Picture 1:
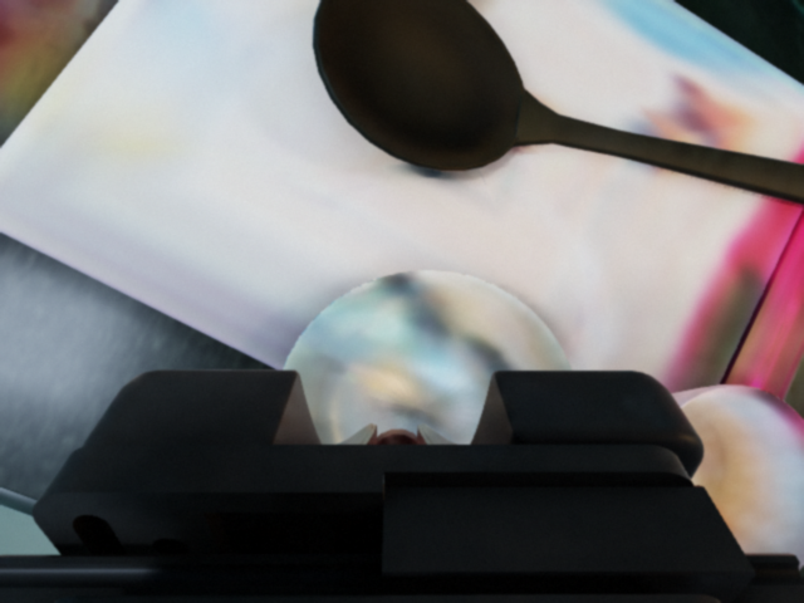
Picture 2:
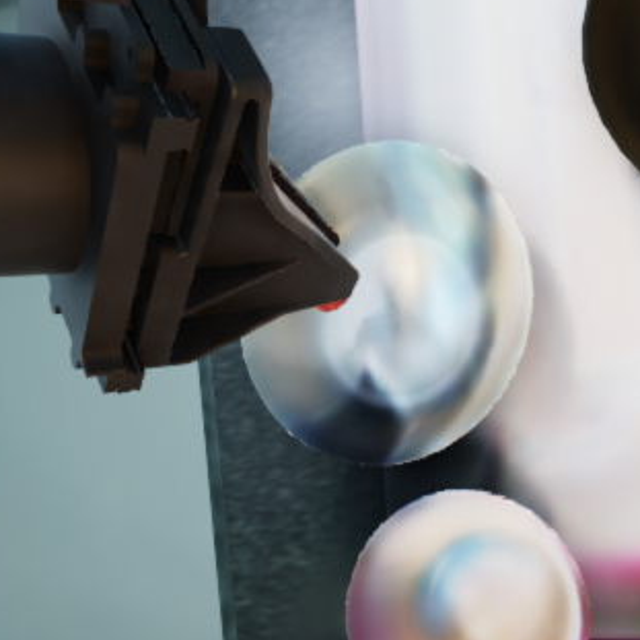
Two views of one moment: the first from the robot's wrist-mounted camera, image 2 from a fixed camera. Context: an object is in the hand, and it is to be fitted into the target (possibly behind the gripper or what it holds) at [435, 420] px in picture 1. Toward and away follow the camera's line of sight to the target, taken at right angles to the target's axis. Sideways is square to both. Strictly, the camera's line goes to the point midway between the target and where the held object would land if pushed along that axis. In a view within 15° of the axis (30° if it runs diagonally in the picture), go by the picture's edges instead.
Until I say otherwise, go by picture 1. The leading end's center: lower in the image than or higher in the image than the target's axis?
Lower
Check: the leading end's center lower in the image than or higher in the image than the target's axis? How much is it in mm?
12.0 mm lower
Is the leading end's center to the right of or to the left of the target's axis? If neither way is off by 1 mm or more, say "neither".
Left
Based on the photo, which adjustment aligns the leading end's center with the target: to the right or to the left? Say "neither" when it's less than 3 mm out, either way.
Right
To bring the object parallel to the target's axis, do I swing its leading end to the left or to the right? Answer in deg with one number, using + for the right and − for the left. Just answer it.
-0.9
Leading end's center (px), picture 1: (396, 457)
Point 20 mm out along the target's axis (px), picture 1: (449, 433)
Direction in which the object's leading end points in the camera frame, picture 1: [-0.14, 0.09, 0.99]
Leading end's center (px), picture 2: (328, 284)
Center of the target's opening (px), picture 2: (378, 300)
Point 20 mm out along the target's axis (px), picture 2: (355, 285)
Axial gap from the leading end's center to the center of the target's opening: 3.1 mm
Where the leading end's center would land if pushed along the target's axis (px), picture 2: (332, 286)
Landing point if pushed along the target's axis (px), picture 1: (395, 455)
